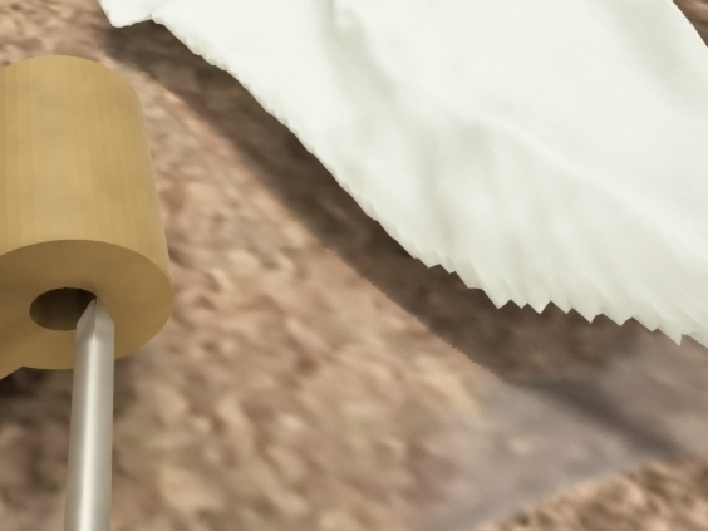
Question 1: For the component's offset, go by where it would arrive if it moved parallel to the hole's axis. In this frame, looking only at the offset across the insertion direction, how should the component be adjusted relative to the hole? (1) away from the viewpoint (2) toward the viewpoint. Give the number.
1
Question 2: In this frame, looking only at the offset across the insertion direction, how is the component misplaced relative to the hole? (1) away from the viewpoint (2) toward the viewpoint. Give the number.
2
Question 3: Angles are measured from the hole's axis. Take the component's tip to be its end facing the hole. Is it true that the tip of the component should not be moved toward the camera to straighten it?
No
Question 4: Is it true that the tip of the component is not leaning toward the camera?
Yes
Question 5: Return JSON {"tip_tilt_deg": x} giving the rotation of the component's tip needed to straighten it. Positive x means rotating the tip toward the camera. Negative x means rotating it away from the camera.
{"tip_tilt_deg": 9}
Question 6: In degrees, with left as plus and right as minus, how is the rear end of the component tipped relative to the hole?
+6°
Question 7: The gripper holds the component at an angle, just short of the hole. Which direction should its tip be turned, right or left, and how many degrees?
Left, 6 degrees
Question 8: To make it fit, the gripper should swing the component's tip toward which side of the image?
Left
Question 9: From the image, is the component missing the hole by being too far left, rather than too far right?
No
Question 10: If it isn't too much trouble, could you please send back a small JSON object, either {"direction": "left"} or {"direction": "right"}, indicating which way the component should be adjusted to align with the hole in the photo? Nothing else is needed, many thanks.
{"direction": "left"}
